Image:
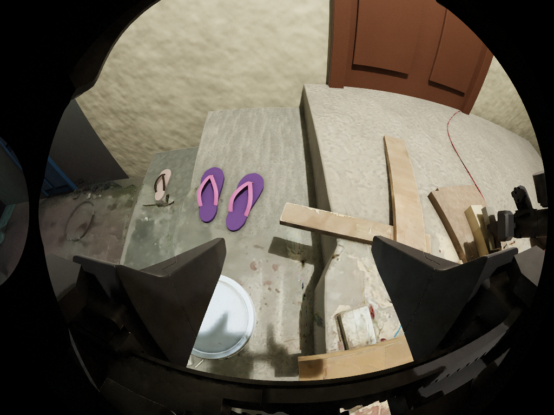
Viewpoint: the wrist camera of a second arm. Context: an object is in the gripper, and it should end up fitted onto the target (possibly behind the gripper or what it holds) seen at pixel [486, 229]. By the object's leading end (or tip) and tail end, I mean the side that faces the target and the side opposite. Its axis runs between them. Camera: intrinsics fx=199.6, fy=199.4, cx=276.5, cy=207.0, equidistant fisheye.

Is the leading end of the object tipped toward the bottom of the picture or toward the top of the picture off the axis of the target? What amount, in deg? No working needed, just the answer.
10° up
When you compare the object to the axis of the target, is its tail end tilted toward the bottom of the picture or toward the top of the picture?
Down
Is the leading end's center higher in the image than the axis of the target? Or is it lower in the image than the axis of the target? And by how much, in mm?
Can't tell exactly from this view: probably between 1.0 mm higher and 11.0 mm lower. I'd look again from closer, or from another side.
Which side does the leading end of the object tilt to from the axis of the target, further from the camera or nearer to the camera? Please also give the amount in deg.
2° nearer
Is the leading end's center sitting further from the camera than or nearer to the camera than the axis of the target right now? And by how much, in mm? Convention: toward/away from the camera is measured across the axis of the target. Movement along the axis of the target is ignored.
Can't tell exactly from this view: somewhere between 21.0 mm nearer and 2.0 mm further. I'd look again from closer, or from another side.
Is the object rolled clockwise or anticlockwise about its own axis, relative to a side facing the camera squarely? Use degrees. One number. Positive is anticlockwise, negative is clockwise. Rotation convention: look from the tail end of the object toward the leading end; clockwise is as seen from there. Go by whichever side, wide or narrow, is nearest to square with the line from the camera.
-9
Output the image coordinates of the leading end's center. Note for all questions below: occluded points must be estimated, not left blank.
(489, 229)
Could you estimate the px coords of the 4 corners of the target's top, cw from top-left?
(470, 205), (481, 204), (500, 253), (489, 257)
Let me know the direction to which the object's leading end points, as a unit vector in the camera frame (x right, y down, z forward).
[-0.01, 0.40, 0.92]
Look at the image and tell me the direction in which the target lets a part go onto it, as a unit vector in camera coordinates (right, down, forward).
[0.06, 0.54, 0.84]
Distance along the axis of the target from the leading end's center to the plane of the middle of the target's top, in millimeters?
Hard to tell from this far: about 0 to 23 mm. A closer look would help.
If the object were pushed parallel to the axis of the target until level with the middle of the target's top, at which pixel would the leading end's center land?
(486, 231)
